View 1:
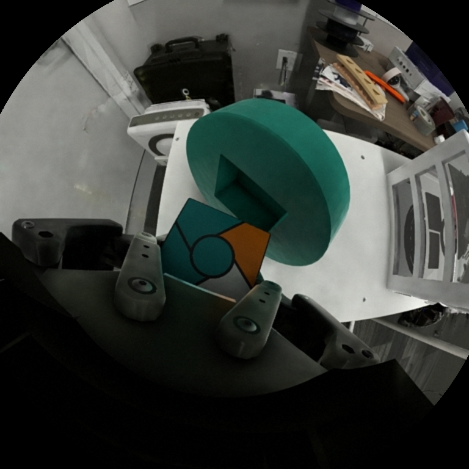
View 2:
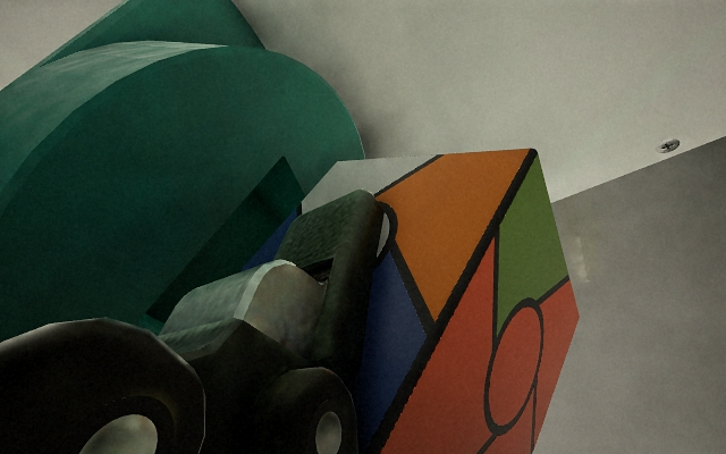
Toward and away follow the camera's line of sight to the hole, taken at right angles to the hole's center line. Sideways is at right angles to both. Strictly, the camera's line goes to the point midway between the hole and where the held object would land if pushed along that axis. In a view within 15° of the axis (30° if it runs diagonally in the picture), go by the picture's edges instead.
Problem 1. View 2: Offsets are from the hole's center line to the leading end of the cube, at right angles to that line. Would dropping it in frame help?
Yes

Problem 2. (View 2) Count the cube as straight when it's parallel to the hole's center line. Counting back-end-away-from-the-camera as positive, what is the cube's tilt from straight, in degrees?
-23 degrees

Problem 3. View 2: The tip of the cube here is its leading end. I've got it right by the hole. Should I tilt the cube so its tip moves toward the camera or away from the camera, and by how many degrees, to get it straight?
Tip toward the camera, 23°

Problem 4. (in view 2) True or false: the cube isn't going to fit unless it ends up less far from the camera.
False
